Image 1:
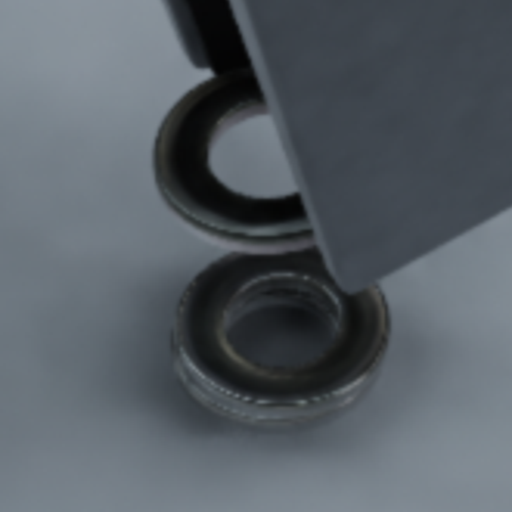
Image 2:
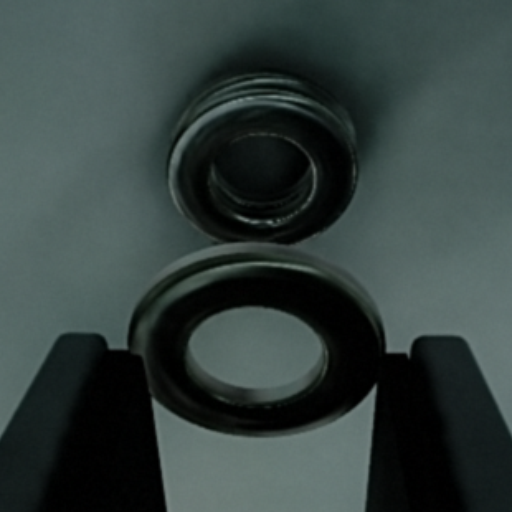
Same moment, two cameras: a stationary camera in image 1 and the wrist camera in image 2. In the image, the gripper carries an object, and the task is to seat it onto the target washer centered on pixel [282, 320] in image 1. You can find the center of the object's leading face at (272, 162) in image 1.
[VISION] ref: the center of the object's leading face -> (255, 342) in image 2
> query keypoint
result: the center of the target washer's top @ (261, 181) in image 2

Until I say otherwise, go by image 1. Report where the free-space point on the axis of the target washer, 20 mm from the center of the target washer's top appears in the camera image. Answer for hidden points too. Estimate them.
(277, 174)
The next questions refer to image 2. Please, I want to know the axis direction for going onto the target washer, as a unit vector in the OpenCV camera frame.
[0.05, -0.71, 0.71]
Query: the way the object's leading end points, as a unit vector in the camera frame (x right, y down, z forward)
[0.07, -0.65, 0.75]
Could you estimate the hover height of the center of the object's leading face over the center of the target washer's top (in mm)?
22.3
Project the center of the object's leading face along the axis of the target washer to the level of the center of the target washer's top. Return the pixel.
(256, 175)
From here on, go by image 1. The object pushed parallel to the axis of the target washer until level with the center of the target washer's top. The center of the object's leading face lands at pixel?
(278, 326)
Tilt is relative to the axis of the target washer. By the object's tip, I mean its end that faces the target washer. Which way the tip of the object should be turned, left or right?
It should be turned to the left.
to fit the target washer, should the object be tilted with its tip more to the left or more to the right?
left
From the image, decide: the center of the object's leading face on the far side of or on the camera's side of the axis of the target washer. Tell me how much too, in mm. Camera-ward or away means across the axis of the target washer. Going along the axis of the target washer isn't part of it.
0.8 mm to the camera's side
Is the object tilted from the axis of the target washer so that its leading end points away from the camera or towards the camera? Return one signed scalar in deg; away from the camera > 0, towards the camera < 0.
3.0
